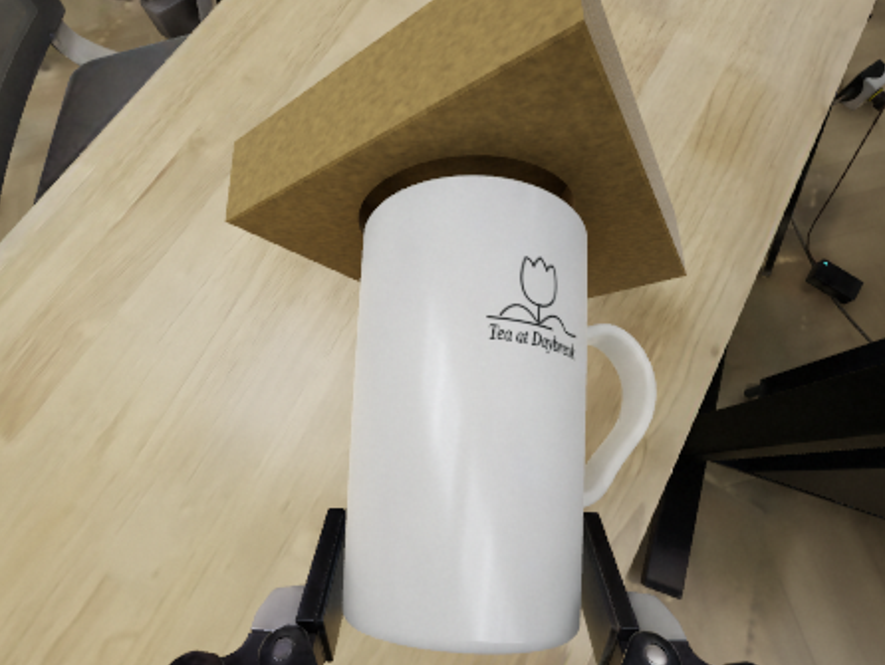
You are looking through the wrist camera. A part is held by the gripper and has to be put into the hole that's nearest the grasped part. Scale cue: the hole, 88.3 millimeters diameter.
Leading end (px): x=473, y=248
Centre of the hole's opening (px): x=466, y=226
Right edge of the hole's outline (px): x=574, y=219
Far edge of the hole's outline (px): x=469, y=271
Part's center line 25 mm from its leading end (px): x=471, y=306
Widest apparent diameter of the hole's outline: 218 px
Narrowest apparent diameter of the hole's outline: 115 px
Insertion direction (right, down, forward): [-0.03, -0.96, 0.27]
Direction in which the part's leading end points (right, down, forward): [0.05, -0.94, 0.35]
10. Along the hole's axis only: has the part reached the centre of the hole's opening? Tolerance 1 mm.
No
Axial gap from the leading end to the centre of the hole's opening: 14.2 mm
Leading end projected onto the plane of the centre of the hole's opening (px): x=472, y=216
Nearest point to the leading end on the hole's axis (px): x=467, y=257
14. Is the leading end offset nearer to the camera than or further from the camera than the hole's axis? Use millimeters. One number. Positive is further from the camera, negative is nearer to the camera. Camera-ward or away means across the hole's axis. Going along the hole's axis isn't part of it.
-7.2
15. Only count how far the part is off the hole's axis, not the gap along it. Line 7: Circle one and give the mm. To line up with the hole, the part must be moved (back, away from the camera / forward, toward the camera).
Back, away from the camera, 7.2 mm
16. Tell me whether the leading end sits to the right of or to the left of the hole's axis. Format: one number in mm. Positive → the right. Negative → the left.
+2.6
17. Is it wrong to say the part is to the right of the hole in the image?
No
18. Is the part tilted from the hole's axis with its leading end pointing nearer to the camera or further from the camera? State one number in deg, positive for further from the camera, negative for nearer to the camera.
+5
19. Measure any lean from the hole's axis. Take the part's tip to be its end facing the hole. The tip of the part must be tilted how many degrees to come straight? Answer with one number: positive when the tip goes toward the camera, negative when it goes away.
+5°
